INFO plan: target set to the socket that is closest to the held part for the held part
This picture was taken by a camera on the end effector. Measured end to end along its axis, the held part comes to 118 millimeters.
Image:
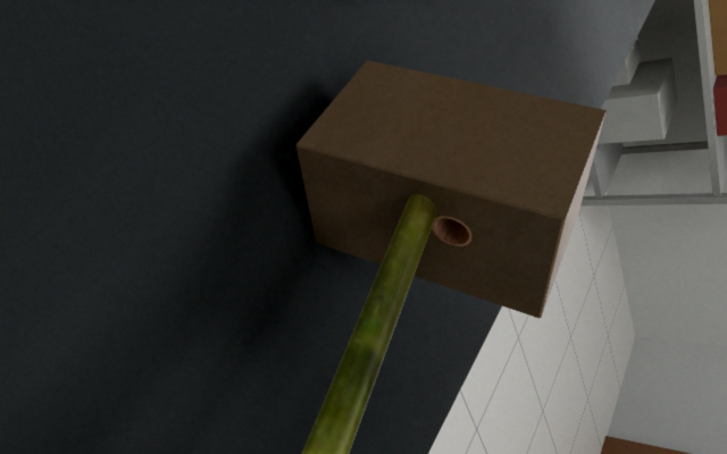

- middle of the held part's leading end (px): (423, 205)
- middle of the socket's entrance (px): (451, 231)
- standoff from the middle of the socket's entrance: 0.5 mm
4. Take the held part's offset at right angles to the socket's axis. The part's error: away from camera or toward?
Toward the camera.
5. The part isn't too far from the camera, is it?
No, it isn't.
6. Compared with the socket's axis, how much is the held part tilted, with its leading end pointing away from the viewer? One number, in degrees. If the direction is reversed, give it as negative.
3
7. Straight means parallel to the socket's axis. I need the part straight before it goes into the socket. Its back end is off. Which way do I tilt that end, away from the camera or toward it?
Away from the camera.
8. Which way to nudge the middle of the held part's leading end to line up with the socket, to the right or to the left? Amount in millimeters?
right, 8.7 mm
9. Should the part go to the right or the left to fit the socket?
It should go to the right.
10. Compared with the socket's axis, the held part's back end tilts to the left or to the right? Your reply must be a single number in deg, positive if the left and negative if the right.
-5
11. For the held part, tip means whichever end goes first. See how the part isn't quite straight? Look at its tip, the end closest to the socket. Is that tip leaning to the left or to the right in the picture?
Left
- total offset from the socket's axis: 9.6 mm
